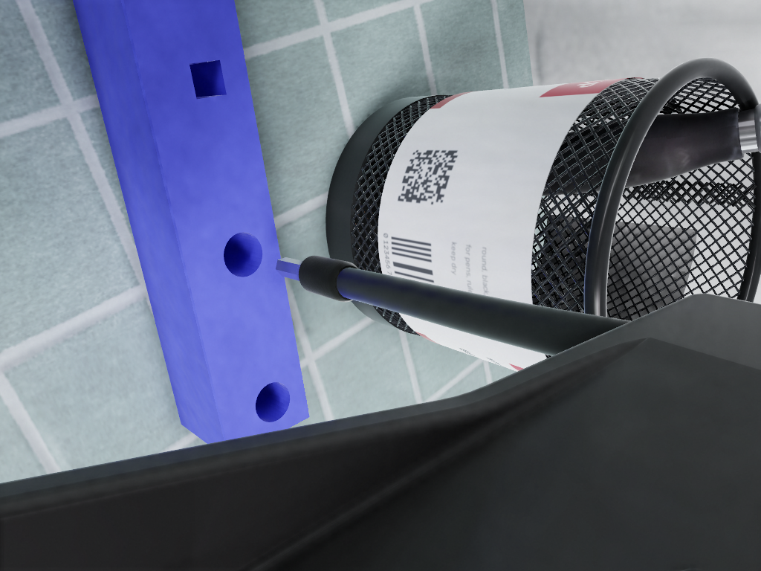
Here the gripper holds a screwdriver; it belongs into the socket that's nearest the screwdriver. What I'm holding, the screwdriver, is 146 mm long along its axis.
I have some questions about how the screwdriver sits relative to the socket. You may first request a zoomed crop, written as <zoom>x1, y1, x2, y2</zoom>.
<zoom>160, 170, 380, 390</zoom>
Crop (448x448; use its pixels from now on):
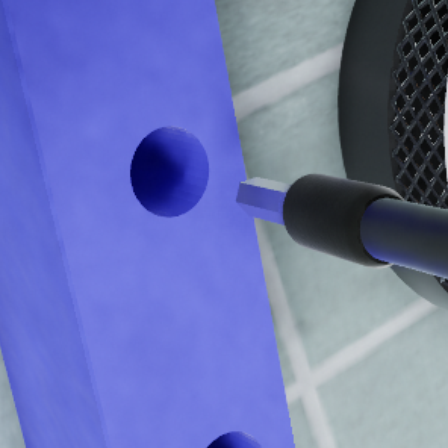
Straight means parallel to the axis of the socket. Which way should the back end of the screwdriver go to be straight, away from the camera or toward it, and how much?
Away from the camera, 10 degrees.
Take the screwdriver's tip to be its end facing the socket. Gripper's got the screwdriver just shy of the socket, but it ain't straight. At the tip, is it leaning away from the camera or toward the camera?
Away
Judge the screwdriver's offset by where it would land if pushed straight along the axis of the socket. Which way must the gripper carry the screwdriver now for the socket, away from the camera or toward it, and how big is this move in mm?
Toward the camera, 5.1 mm.
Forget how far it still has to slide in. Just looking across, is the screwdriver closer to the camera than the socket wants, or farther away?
farther away
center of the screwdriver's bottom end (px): [249, 195]
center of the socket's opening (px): [170, 172]
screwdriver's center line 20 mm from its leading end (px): [331, 213]
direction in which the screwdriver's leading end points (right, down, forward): [-0.54, -0.12, 0.83]
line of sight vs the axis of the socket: 31°
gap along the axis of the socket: 9.4 mm
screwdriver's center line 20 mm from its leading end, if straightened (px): [357, 225]
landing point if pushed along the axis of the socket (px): [206, 183]
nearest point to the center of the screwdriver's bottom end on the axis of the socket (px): [213, 183]
